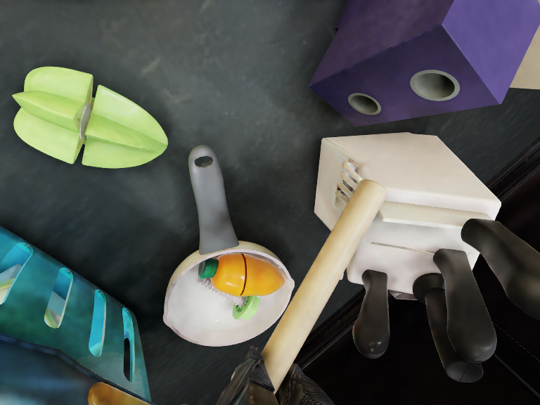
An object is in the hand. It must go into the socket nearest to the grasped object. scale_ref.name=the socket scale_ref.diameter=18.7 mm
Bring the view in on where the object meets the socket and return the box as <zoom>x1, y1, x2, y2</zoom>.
<zoom>230, 50, 540, 360</zoom>
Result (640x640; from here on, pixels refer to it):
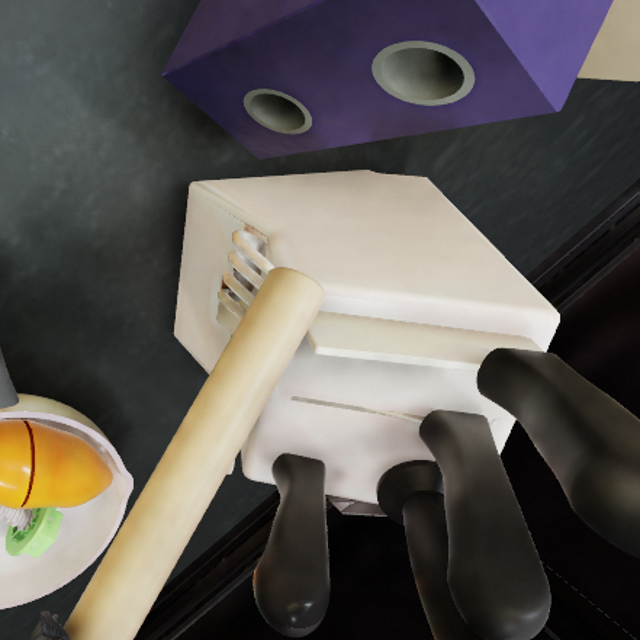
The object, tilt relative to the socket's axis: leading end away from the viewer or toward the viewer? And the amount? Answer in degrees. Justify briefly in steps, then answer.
If it were straight, the object would be seen about 74° from end-on
It's seen about 71° from end-on
Its tail end leans 74 - 71 = 3° toward the viewer, so its leading end points away from the viewer
Answer: away, 3°
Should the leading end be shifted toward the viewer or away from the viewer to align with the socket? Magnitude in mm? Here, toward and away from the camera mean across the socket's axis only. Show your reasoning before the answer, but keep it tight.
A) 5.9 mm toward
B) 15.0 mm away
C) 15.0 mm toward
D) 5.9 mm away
Leading end at x=299, y=280, socket at x=420, y=75
Gap along the axis ≈ 56.8 mm
Pushed straight in, it lands at x=397, y=84
Its miss has a component of 15.8 px away from the viewer
Scale that way ≈ 2.69 px/mm
Offset = 15.8 / 2.69 = 5.9 mm
Answer: A
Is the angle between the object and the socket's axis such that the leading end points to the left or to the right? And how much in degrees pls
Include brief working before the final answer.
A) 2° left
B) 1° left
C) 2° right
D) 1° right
Leading end at x=299, y=280
50 mm back along its center line: x=200, y=457
If it were straight, that would be at x=207, y=461
The difference has a component of 8.3 px to the left
At about 4.35 px/mm, that's 8.3 / 4.35 = 1.9 mm
Its tail end leans asin(1.9 / 50) = 2° that way, so its leading end points to the right
Answer: C
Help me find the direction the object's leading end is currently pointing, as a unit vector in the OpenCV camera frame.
[0.51, -0.85, 0.10]
